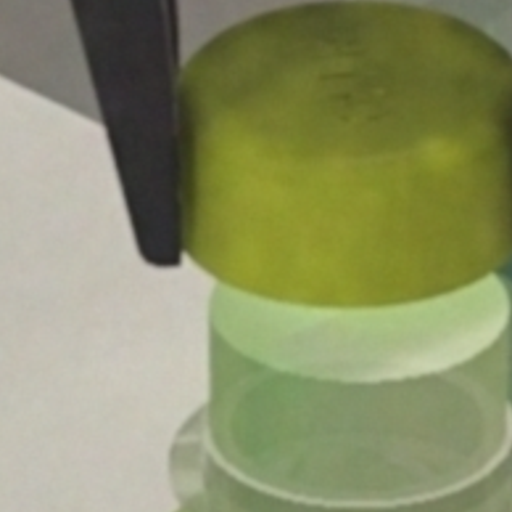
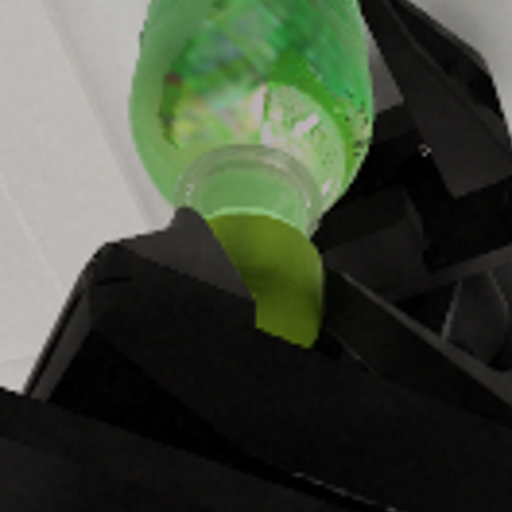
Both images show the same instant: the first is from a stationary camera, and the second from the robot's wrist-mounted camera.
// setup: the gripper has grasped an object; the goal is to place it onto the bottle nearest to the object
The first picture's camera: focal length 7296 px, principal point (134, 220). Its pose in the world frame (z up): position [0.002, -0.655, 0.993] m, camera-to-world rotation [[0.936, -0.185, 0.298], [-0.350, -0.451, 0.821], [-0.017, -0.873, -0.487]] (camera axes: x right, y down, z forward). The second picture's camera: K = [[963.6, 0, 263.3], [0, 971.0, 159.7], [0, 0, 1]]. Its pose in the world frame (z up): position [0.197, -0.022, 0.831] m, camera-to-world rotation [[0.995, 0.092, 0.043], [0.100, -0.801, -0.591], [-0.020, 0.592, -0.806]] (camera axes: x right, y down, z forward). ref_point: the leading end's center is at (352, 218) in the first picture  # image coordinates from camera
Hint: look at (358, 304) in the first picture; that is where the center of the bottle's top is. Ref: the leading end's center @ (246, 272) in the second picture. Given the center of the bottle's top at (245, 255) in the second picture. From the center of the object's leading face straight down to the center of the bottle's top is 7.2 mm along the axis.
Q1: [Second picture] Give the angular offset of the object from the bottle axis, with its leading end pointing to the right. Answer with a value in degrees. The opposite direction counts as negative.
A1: 1
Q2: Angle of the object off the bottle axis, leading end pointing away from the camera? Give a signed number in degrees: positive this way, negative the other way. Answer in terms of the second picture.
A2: 0
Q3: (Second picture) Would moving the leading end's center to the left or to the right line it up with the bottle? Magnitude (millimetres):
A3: 0 mm
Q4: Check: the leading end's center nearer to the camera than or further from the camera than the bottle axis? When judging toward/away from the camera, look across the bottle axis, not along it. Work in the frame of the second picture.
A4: nearer
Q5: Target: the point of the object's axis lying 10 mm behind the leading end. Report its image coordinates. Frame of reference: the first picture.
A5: (350, 115)
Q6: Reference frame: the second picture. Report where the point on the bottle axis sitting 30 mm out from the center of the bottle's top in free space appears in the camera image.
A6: (239, 367)
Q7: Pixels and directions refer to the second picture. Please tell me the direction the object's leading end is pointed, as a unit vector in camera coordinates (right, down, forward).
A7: [0.03, -0.59, 0.81]
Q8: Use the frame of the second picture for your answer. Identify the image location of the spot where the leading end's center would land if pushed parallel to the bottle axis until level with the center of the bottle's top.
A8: (247, 248)
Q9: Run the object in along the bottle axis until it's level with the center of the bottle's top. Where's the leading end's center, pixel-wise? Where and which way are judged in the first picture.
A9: (352, 292)
